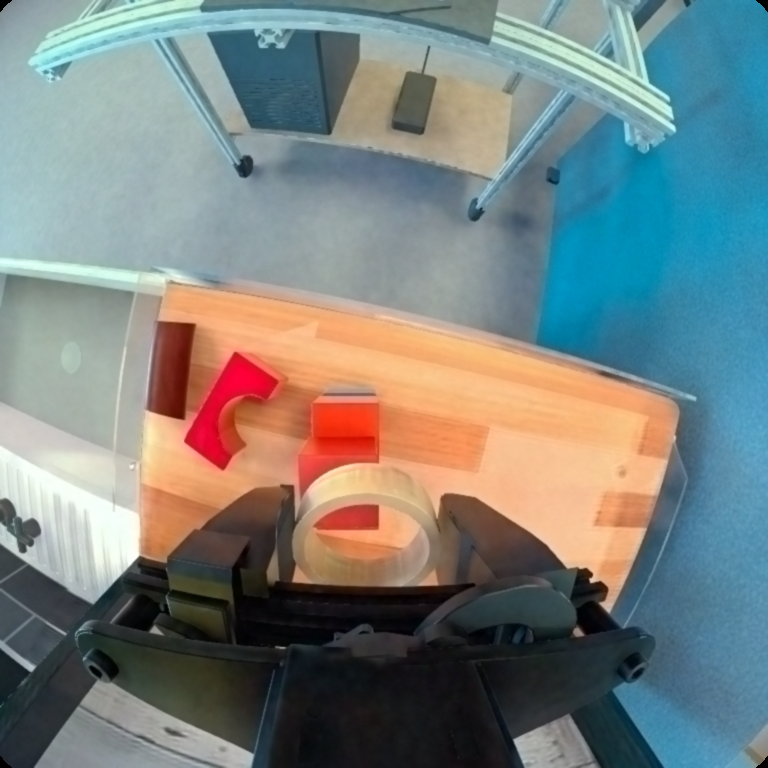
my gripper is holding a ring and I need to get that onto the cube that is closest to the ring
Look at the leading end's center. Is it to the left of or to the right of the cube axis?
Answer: right
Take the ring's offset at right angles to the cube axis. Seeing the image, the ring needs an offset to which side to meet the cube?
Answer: The left
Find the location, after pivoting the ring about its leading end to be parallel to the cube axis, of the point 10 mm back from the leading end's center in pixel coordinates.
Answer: [366, 535]
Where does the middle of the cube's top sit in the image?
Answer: [338, 493]
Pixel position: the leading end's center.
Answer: [366, 520]
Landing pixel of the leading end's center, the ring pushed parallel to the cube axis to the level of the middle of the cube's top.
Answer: [365, 492]
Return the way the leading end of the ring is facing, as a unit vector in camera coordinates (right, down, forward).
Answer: [-0.05, -0.30, 0.95]
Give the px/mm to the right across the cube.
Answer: 2.7
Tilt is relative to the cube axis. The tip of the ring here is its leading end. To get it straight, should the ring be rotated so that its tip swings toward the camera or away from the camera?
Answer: Away from the camera
